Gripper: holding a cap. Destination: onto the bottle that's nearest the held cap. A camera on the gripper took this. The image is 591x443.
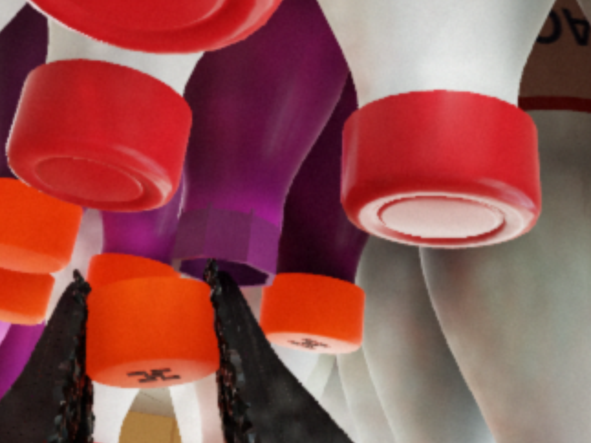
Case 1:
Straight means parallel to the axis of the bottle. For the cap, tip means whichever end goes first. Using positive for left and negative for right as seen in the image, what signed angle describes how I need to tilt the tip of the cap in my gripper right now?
-13°
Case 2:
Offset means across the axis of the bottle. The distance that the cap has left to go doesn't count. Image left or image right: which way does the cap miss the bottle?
Image left
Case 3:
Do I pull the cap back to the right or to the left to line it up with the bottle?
right
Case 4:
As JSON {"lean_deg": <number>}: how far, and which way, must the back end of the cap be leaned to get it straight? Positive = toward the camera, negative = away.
{"lean_deg": -6}
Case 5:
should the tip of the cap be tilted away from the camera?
no
